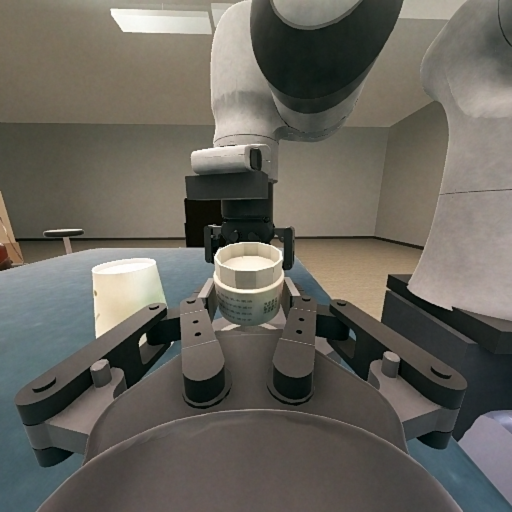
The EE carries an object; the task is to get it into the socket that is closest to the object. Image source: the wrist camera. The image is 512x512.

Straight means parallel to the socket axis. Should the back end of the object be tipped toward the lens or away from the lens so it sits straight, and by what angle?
Away from the lens, 12°
